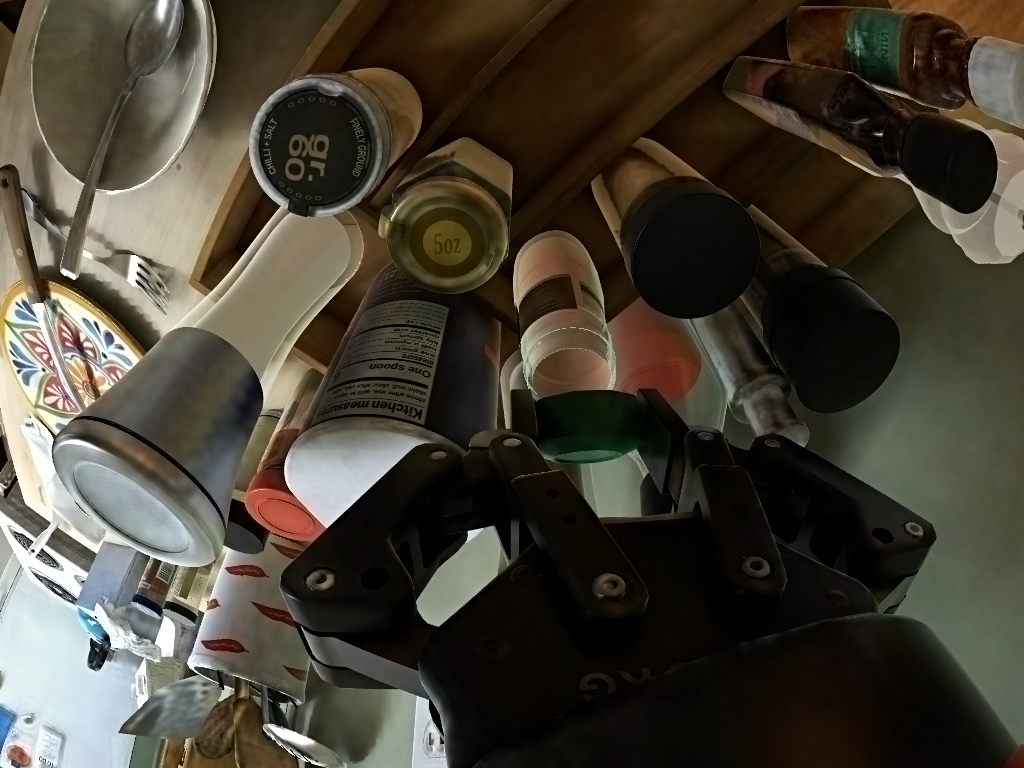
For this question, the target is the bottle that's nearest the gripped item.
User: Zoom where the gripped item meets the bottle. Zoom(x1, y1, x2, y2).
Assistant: zoom(500, 270, 690, 460)
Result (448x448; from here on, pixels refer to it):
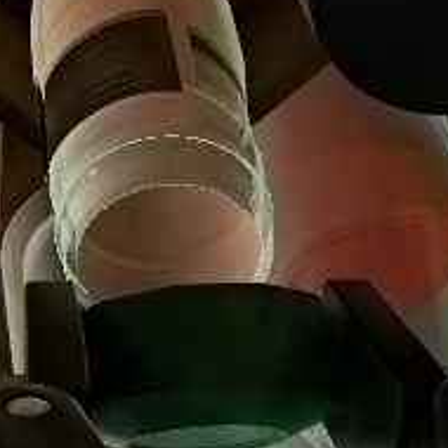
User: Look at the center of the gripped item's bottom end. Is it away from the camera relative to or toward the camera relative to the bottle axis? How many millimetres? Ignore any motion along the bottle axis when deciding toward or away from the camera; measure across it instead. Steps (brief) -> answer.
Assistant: Leading end at (197, 326), bottle at (169, 262)
Gap along the axis ≈ 19.3 mm
Pushed straight on, it lands at (184, 244)
Its miss has a component of 15.9 px toward the camera
Scale that way ≈ 4.71 px/mm
Offset = 15.9 / 4.71 = 3.4 mm
So: 3.4 mm toward
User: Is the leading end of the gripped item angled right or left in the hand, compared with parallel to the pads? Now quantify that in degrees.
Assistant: 1° left
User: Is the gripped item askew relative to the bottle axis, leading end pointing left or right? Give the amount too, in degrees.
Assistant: 4° right
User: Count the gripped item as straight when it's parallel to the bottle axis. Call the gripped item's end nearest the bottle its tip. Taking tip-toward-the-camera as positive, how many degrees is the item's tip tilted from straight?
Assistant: 30 degrees
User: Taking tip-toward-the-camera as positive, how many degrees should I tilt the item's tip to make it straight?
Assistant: -30 degrees
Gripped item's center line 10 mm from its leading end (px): (202, 391)
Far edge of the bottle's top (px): (181, 338)
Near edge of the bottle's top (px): (155, 177)
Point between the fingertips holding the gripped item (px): (195, 338)
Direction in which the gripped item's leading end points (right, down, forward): [-0.03, -0.94, 0.34]
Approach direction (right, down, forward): [0.00, -0.65, 0.76]
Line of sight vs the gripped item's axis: 74°
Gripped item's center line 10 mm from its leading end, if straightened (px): (204, 374)
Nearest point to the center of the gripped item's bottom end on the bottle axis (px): (181, 345)
